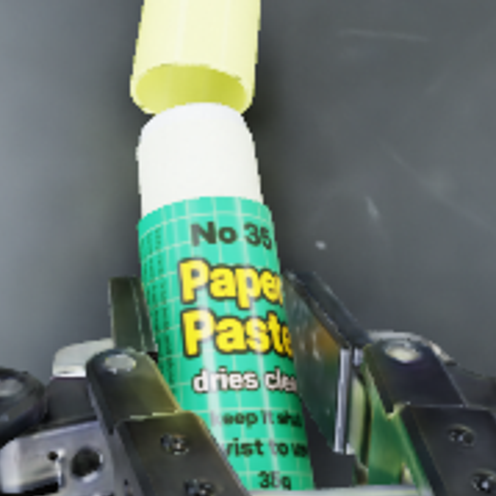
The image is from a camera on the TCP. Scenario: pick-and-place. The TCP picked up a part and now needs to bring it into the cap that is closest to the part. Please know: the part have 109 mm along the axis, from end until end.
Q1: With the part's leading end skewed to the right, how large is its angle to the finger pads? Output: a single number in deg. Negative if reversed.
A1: 0
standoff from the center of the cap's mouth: 12 mm
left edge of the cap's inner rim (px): [135, 90]
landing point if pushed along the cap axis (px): [197, 86]
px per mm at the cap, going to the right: 4.0
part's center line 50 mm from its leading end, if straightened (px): [167, 330]
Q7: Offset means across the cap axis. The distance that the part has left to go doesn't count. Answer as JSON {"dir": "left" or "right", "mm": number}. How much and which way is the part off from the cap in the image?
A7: {"dir": "right", "mm": 1}
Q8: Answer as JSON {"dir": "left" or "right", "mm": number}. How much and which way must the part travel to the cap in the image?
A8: {"dir": "left", "mm": 1}
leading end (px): [191, 129]
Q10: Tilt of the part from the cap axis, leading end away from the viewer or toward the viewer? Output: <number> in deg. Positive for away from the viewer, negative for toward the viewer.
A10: +2
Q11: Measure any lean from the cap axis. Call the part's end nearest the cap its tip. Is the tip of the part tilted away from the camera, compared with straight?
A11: Yes
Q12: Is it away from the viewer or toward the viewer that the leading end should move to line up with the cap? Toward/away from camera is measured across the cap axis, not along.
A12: away
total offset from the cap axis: 5 mm
